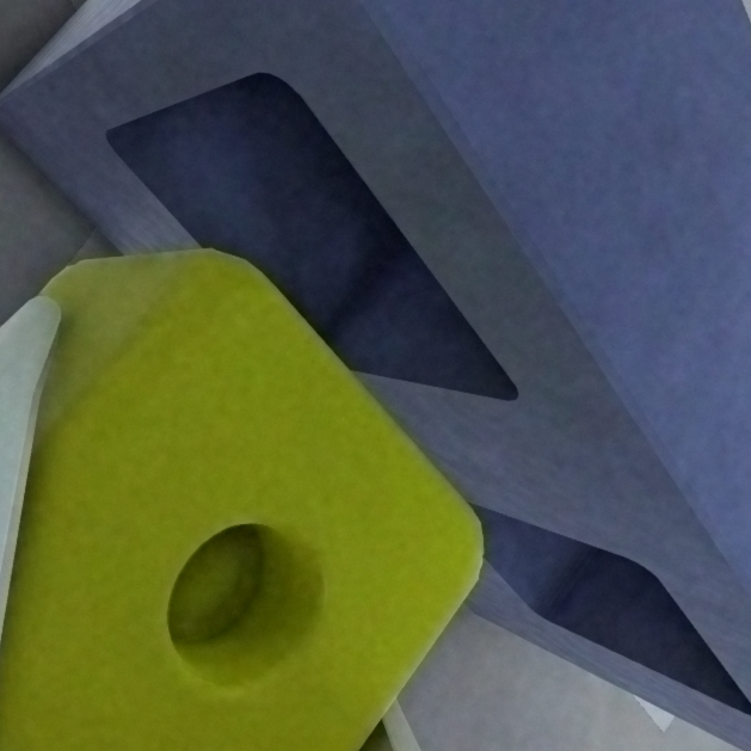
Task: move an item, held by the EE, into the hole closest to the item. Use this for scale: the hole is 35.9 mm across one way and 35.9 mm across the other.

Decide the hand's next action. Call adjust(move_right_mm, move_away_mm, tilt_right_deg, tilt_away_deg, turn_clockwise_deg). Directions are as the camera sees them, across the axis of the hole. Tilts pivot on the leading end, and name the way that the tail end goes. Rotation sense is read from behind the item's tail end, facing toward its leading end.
adjust(-5.6, 4.2, 0, 1, 2)
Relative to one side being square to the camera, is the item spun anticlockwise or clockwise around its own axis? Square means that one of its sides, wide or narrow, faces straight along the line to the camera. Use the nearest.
Clockwise
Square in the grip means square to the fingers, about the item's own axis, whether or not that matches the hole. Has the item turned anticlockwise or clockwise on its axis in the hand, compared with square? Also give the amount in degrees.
0°
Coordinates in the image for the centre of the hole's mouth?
(295, 257)
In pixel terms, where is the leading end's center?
(274, 382)
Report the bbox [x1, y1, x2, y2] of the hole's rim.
[97, 64, 530, 405]
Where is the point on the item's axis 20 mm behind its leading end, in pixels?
(130, 564)
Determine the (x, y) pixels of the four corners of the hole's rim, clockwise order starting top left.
(97, 133), (277, 64), (530, 405), (305, 361)
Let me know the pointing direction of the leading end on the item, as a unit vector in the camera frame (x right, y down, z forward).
[0.61, -0.77, 0.17]
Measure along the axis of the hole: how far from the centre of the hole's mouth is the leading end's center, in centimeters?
1.2 cm
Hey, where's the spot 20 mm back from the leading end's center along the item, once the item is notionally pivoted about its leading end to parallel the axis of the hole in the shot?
(130, 563)
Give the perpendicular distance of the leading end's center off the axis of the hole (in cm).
0.7
